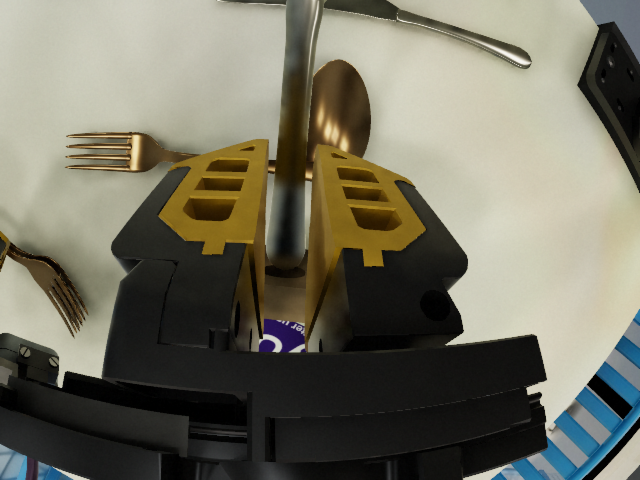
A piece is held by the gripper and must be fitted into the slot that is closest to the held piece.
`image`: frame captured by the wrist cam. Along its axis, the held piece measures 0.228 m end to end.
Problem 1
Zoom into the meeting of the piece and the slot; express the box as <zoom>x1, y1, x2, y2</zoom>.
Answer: <zoom>200, 140, 370, 310</zoom>
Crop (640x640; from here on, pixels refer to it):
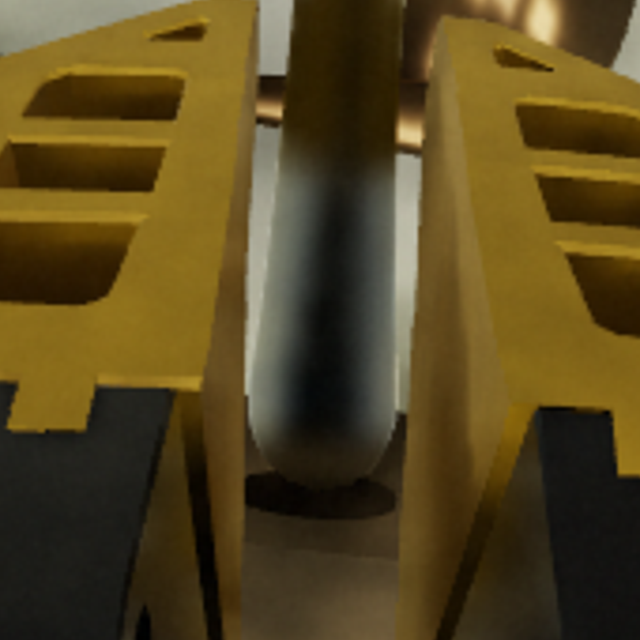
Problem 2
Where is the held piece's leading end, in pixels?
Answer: (317, 478)
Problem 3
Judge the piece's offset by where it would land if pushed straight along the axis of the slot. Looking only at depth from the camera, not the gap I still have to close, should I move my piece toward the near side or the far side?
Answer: Toward the near side.
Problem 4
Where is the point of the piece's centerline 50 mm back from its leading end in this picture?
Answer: (344, 134)
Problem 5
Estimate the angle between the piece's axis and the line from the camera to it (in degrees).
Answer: 40 degrees
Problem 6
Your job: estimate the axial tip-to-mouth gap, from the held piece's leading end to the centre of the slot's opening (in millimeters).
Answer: 1 mm
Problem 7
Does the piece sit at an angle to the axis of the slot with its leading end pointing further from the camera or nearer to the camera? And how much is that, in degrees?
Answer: Further, 2 degrees
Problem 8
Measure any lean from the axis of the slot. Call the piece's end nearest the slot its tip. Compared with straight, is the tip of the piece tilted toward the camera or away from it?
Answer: The tip is tilted 2° away from the camera.
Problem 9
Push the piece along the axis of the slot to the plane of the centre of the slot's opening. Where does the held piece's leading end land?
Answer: (317, 483)
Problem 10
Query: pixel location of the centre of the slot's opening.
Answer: (316, 495)
